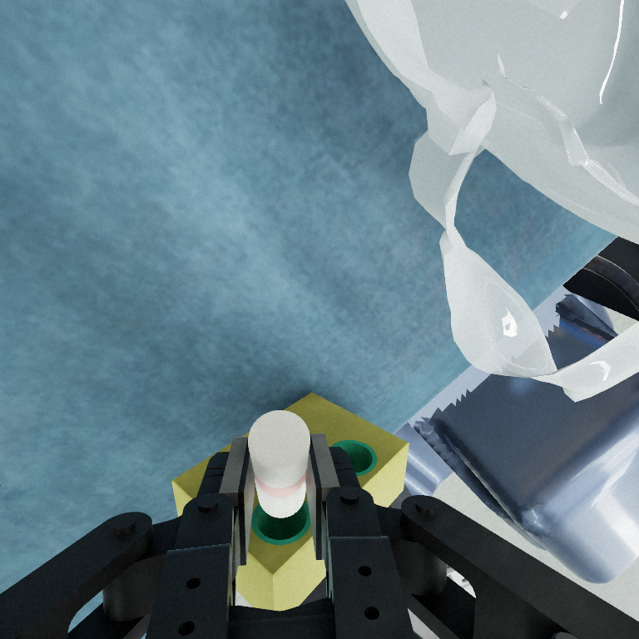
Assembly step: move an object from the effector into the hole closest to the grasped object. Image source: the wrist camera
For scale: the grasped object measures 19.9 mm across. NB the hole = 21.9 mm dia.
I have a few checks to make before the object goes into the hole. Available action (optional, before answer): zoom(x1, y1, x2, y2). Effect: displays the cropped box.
zoom(100, 280, 400, 580)
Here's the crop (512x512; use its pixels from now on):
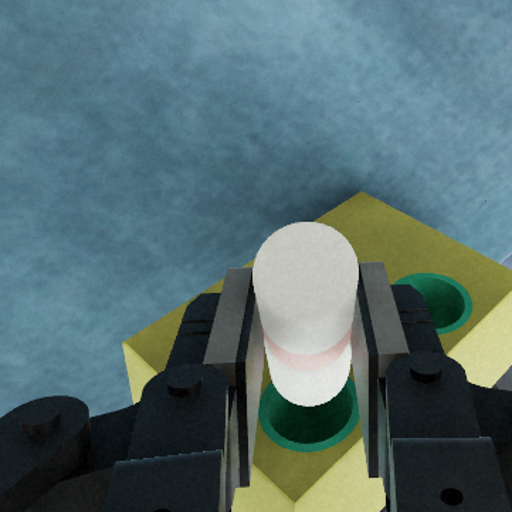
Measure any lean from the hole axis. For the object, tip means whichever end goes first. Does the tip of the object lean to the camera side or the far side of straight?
It leans to the far side, by 27°.
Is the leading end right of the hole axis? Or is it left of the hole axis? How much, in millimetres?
0 mm
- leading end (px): (310, 364)
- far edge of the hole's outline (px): (308, 371)
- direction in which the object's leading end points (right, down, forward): [-0.06, 0.62, 0.79]
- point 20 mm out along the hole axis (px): (307, 347)
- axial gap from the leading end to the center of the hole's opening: 14 mm
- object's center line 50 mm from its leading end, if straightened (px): (303, 197)
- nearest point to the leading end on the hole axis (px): (308, 364)
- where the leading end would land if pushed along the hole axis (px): (311, 404)
